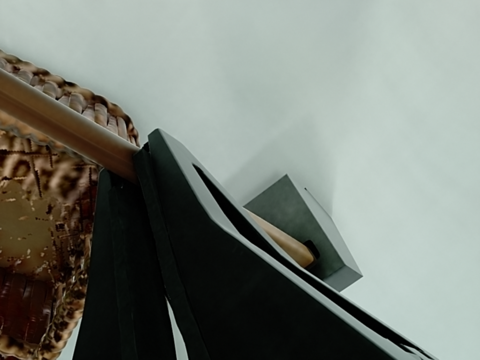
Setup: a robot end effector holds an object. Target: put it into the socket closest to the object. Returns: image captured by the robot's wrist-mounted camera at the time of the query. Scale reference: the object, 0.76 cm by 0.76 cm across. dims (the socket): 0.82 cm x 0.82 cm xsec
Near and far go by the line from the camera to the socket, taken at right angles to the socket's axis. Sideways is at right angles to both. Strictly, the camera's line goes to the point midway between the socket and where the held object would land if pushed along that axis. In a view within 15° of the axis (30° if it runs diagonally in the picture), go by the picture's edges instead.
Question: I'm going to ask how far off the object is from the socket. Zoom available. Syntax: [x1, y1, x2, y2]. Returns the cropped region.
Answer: [260, 210, 360, 310]
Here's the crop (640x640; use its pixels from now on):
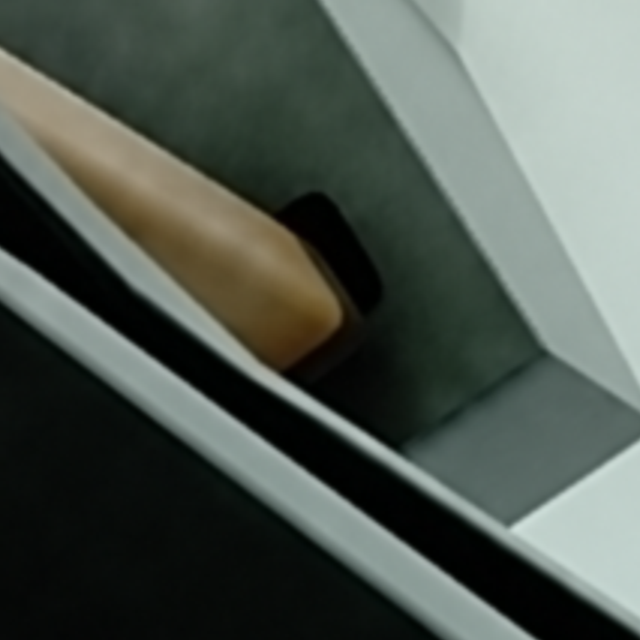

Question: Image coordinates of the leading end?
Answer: [293, 324]

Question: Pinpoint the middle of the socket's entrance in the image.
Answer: [299, 277]

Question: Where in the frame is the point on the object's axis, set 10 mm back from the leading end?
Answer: [233, 291]

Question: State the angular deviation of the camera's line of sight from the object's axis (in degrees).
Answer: 21.7 degrees

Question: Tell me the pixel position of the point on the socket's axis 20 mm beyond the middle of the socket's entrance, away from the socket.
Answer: [171, 200]

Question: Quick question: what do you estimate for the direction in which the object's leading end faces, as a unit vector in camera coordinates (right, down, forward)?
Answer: [0.43, 0.31, 0.85]

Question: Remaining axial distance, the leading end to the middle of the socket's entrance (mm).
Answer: 3.5 mm

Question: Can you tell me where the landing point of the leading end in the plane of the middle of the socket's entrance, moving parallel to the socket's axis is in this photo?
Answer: [313, 336]

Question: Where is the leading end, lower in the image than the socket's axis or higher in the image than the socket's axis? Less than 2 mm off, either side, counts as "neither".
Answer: Lower

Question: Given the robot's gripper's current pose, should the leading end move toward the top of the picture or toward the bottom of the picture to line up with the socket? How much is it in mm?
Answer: Up, 2.5 mm

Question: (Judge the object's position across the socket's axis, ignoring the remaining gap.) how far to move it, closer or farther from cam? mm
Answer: farther, 2.6 mm

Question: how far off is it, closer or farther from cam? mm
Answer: closer, 2.6 mm

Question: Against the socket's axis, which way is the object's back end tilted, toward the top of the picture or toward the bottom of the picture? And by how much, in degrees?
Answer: Down, 0.1 degrees

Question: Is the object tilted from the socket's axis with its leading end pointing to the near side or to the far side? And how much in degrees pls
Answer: Far side, 1.3 degrees

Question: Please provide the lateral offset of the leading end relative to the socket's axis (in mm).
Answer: 3.6 mm
